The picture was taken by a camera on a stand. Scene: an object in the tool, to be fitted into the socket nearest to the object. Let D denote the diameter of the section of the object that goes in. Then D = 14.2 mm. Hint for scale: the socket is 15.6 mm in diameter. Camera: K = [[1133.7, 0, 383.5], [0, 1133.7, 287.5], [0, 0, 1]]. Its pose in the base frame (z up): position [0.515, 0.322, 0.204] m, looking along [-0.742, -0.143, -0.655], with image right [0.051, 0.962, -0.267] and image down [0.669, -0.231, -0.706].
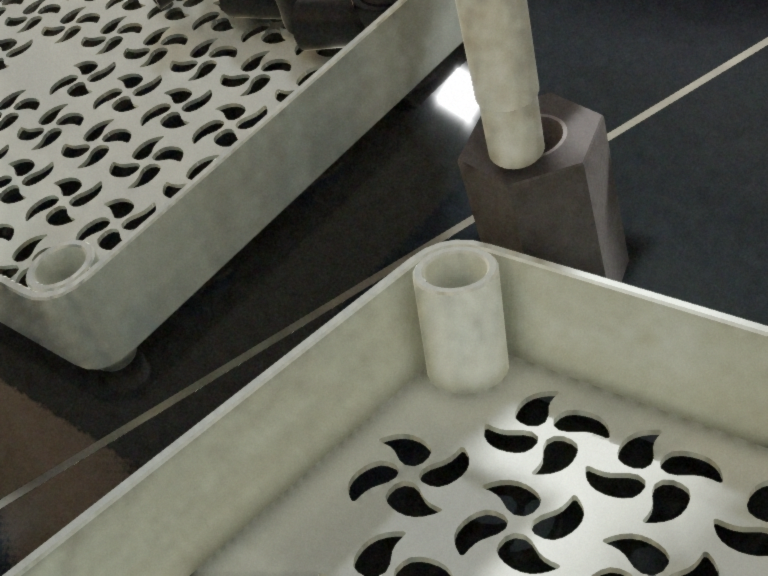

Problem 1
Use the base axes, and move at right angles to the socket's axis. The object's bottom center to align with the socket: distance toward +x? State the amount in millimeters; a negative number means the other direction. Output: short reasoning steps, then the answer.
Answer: Move to the right ≈ 3.6 mm, along [0.01, 1.00, 0.00]
Move away from the viewer ≈ 6.1 mm, along [-1.00, 0.01, 0.00]
x: 3.6 × 0.01 + 6.1 × -1.0 = -6.1 mm
=> -6.1
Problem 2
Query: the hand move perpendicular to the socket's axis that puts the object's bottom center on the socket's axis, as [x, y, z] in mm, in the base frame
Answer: [-6.1, 3.7, 0.0]
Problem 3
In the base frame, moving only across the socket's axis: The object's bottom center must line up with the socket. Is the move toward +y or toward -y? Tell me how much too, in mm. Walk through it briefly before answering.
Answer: Move to the right ≈ 3.6 mm, along [0.01, 1.00, 0.00]
Move away from the viewer ≈ 6.1 mm, along [-1.00, 0.01, 0.00]
y: 3.6 × 1.0 + 6.1 × 0.01 = 3.7 mm
=> 3.7 mm +y
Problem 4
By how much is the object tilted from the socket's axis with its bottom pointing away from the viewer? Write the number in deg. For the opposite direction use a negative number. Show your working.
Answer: Bottom at x=517, y=153
30 mm back along its center line: x=498, y=43
If it were straight, that would be at x=490, y=42
The difference has a component of 3.2 px toward the viewer
At about 2.48 px/mm, that's 3.2 / 2.48 = 1.3 mm
Its top leans asin(1.3 / 30) = 2° that way, so its bottom points away from the viewer
=> 2
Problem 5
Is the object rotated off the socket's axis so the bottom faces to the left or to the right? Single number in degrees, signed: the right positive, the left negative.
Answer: -3
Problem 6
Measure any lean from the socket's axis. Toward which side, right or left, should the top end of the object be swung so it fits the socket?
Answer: left
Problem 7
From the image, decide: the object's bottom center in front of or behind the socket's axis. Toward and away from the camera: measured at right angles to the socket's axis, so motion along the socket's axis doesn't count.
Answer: in front
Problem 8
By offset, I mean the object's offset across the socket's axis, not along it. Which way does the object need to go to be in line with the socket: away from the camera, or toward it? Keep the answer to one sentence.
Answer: It needs to go away from the camera.
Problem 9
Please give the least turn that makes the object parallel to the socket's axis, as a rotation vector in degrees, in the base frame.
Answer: [3, -2, 0]
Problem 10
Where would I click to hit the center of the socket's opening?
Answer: x=529, y=136
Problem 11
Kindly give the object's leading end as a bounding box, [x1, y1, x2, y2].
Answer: [489, 135, 545, 171]
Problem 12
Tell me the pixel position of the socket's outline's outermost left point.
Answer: x=496, y=145
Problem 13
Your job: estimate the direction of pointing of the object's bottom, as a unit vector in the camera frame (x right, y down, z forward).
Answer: [0.21, 0.69, 0.69]
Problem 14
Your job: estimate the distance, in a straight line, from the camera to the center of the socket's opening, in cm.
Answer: 26.9 cm
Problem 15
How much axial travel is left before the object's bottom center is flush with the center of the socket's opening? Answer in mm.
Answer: 0.8 mm
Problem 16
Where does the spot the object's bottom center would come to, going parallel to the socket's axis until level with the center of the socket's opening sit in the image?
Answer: x=517, y=155
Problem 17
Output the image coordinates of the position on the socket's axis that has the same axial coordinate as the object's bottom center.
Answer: x=529, y=134
